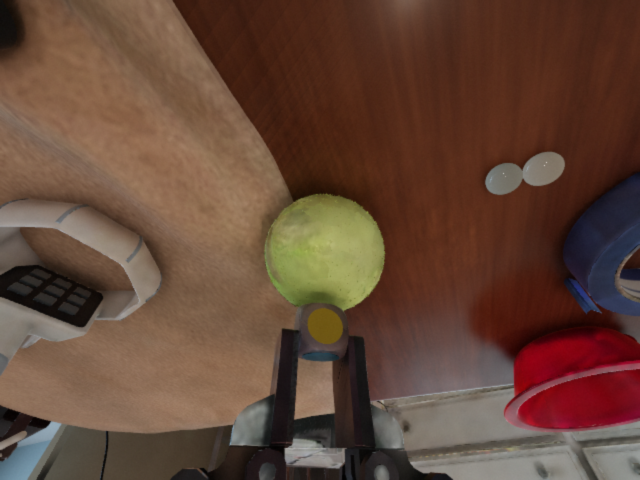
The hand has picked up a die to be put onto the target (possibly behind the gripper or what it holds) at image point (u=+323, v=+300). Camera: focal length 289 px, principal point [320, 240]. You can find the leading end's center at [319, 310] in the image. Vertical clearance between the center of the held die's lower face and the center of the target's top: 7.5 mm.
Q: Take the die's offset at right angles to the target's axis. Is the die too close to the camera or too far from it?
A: Too close
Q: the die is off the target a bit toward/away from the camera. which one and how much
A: toward, 3 mm
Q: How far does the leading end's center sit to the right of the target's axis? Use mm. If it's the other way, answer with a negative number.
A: -2
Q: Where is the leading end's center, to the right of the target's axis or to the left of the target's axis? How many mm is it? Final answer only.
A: left, 2 mm
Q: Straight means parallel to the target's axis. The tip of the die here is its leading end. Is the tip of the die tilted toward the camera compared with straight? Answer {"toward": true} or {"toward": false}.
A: {"toward": true}
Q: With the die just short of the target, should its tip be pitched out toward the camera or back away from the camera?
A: Back away from the camera
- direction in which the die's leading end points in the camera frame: [0.02, -0.82, 0.57]
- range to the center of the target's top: 13.8 cm
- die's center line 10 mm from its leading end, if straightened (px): [318, 330]
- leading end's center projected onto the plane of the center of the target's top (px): [319, 296]
